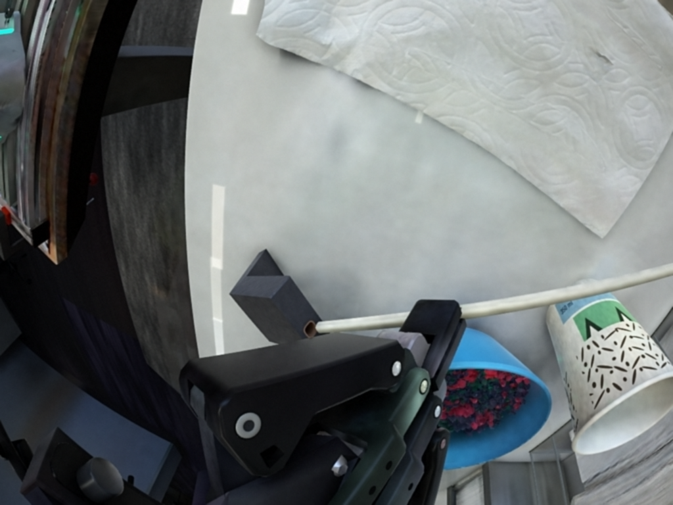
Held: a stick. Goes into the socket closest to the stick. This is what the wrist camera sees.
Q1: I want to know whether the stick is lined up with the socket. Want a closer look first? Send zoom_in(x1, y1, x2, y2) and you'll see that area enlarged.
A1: zoom_in(270, 270, 370, 370)
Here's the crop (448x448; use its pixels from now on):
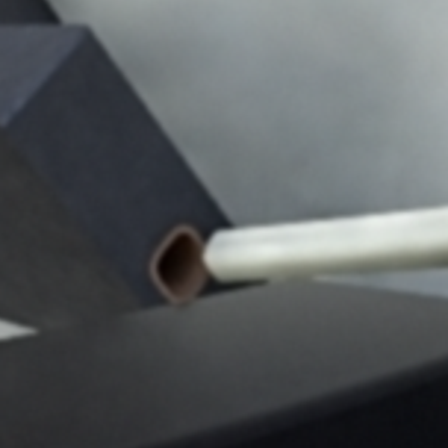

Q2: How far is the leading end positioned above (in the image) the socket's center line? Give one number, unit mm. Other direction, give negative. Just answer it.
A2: 1.9

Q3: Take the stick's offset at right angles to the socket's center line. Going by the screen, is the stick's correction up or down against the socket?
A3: The correction is down on the screen.

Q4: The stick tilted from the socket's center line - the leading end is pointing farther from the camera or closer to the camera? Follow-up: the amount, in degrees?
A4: closer, 6°

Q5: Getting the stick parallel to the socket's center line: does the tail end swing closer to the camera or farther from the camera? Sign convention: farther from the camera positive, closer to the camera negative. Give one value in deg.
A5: -6

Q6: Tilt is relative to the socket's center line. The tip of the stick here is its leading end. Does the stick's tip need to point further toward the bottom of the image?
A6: No

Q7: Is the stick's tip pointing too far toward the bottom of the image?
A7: Yes

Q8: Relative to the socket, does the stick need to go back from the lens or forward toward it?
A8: Forward toward the lens, 2.8 mm.

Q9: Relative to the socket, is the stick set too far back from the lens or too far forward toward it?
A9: Too far back from the lens, 2.8 mm.
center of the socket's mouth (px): [182, 265]
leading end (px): [217, 256]
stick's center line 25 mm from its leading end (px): [381, 243]
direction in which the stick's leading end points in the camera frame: [-0.79, 0.20, 0.57]
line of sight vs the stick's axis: 50°
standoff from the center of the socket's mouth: 3.1 mm
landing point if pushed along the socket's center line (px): [200, 254]
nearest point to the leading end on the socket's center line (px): [198, 268]
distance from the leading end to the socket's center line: 3.3 mm
